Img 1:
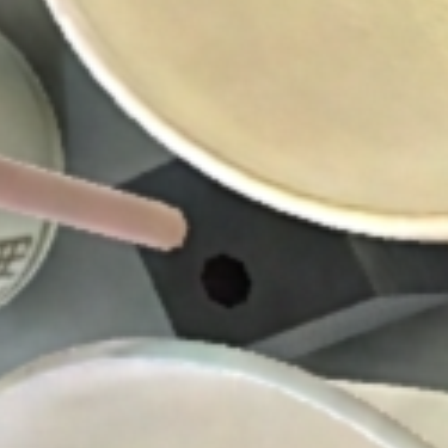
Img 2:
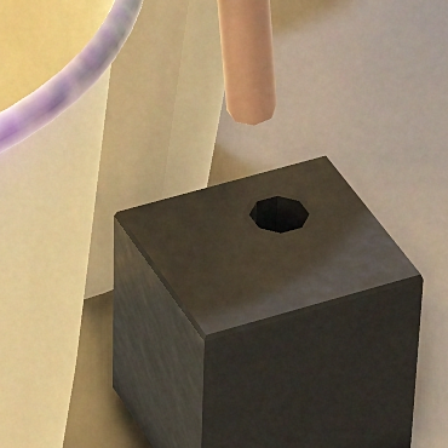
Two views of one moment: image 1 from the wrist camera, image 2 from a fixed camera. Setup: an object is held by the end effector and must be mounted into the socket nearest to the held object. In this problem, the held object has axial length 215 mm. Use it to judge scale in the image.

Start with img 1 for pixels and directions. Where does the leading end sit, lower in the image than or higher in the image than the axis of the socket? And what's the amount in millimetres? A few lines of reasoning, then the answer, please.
Leading end at [166, 227], socket at [225, 280]
Gap along the axis ≈ 20.7 mm
Pushed straight in, it lands at [250, 226]
Its miss has a component of 53.9 px toward the top of the picture
Scale that way ≈ 7.91 px/mm
Offset = 53.9 / 7.91 = 6.8 mm
=> Higher, 6.8 mm
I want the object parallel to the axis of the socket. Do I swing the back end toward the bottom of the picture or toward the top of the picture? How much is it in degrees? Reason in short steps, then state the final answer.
Leading end at [166, 227]
30 mm back along its center line: [48, 195]
If it were straight, that would be at [27, 228]
The difference has a component of 32.7 px toward the top of the picture
At about 8.89 px/mm, that's 32.7 / 8.89 = 3.7 mm
Its back end leans asin(3.7 / 30) = 7° that way, so its leading end points toward the bottom of the picture
=> Down, 7 deg
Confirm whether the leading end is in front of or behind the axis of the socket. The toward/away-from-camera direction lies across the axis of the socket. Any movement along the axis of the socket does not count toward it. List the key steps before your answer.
Img 1: leading end at [166, 227], socket at [225, 280]
Img 2: leading end at [252, 109], socket at [279, 214]
Let g be the gap along the axis, d the offset away from img 1's camera, and s the offset downward in img 1
s ≈ -6.8 mm
In img 1 it looks 5.8 mm out along the axis: 0.48 g + 0.88 d + 0.02 s = 5.8
In img 2 it looks 11.7 mm out along the axis: 0.79 g + 0.1 d + 0.61 s = 11.7
Solving: g = 20.6 mm, d = -4.5 mm
=> In front
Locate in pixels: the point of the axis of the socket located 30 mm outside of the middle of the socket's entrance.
[99, 285]
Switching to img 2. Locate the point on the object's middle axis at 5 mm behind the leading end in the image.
[249, 77]
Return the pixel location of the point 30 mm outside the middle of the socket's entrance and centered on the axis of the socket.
[288, 5]
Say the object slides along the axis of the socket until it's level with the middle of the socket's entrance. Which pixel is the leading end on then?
[246, 252]
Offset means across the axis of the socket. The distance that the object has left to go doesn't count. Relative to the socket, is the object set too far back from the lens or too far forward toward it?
Too far forward toward the lens, 7.4 mm.
